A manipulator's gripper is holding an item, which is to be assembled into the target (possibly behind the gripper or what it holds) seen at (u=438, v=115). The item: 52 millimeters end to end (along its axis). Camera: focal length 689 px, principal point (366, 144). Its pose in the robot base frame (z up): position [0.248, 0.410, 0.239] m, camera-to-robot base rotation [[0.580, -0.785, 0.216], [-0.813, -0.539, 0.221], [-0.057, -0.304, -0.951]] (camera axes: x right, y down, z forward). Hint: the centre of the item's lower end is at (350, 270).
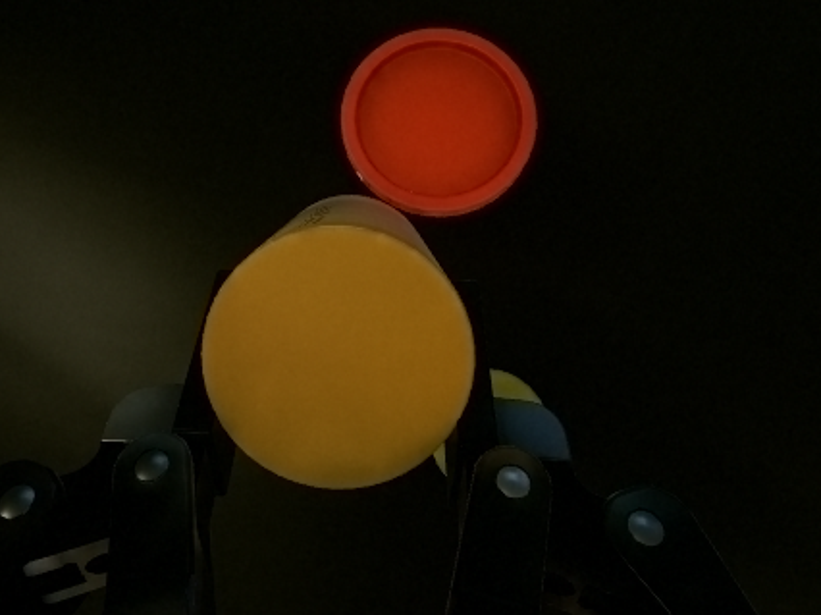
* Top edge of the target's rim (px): (435, 39)
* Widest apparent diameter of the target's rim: 167 px
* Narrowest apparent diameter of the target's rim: 155 px
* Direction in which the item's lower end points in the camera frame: [0.02, -0.11, 0.99]
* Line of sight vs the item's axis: 17 degrees
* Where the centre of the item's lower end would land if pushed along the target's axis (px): (354, 276)
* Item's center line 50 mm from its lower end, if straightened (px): (328, 233)
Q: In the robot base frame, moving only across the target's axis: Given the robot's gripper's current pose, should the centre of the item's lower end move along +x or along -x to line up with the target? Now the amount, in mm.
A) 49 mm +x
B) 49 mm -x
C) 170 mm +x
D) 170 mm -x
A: A
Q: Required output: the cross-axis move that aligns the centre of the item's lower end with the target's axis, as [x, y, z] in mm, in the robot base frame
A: [49.0, 6.8, 0.0]
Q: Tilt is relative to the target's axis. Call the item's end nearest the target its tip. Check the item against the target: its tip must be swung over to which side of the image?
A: Right
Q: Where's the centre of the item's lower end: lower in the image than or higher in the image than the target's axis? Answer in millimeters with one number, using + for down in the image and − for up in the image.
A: 44
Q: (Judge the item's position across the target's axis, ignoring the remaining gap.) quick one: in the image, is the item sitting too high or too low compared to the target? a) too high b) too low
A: b
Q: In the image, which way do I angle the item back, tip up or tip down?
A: Tip down
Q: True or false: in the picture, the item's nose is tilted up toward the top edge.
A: True
